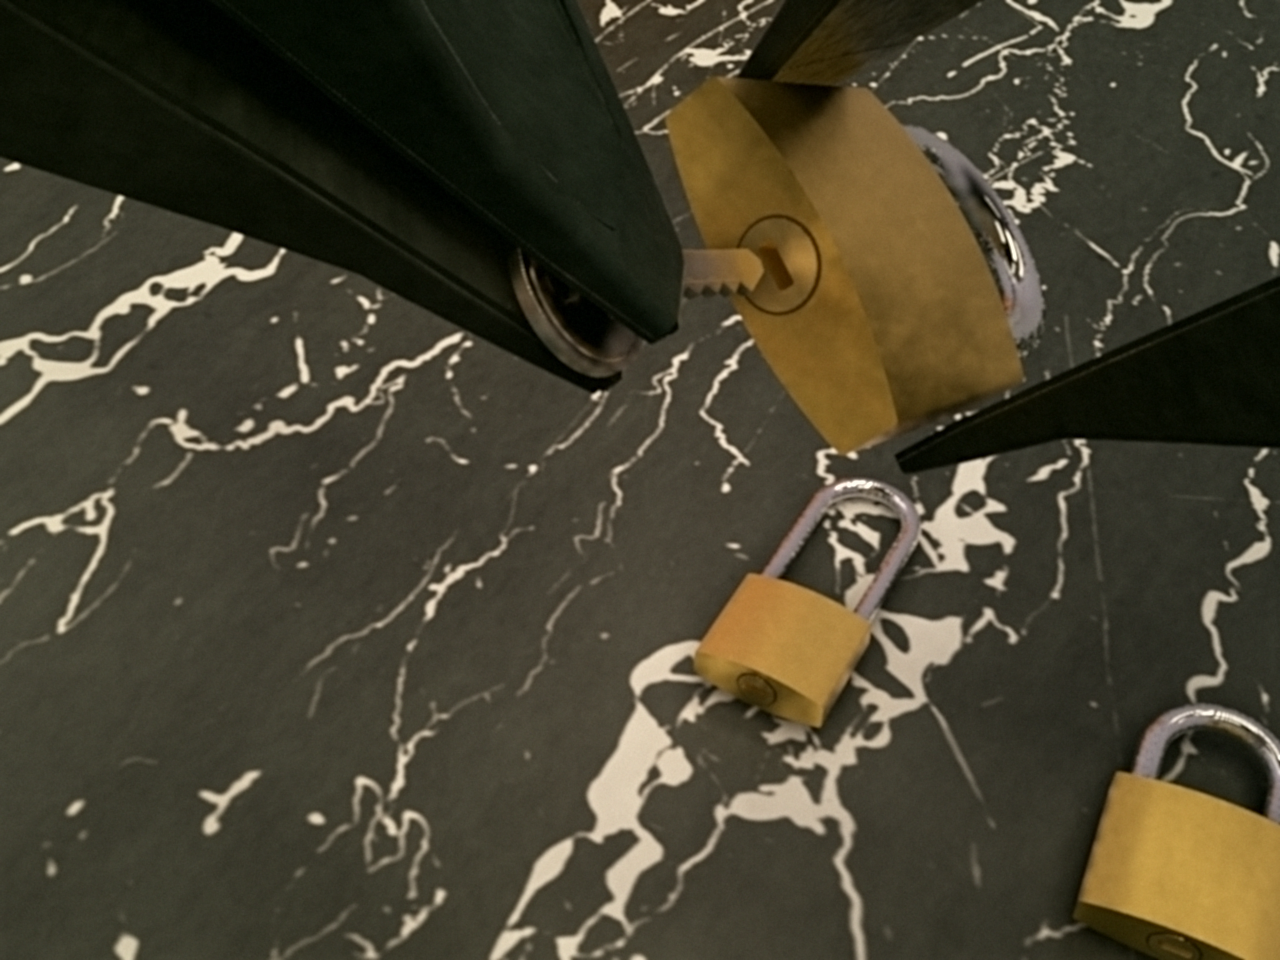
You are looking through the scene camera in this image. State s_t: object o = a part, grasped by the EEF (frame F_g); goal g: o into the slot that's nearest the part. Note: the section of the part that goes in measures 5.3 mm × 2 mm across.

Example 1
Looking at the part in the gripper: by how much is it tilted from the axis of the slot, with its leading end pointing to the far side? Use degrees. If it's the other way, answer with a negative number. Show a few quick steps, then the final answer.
If it were straight, the part would be seen about 32° from end-on
It's seen about 32° from end-on
Its tail end leans 32 - 32 = 0°
Answer: 0

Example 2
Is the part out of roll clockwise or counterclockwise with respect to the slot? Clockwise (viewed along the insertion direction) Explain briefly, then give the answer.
Across its leading end, its midline runs from [751, 253] to [761, 280]
Matched to the slot, that would run from [749, 254] to [762, 279]
So it's rolled about 7° clockwise
Answer: Clockwise

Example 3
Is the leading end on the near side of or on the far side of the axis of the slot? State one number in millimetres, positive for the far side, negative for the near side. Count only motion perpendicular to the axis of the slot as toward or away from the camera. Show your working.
Leading end at [756, 266], slot at [776, 265]
Gap along the axis ≈ 3.6 mm
Pushed straight in, it lands at [771, 264]
Its miss has a component of 4.1 px to the far side
Scale that way ≈ 7.3 px/mm
Offset = 4.1 / 7.3 = 0.6 mm
Answer: 0.6

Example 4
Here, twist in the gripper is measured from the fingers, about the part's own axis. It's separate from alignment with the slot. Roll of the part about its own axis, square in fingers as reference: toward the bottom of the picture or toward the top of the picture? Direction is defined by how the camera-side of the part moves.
Down

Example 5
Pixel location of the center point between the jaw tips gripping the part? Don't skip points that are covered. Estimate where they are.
[643, 267]

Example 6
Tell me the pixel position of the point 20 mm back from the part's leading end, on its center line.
[655, 272]

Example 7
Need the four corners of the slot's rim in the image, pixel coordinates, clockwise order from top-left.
[756, 247], [771, 237], [795, 283], [781, 293]

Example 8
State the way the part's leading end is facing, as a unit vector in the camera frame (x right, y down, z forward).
[0.60, -0.15, 0.79]

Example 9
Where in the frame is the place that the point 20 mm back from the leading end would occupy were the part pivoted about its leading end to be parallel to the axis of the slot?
[657, 280]
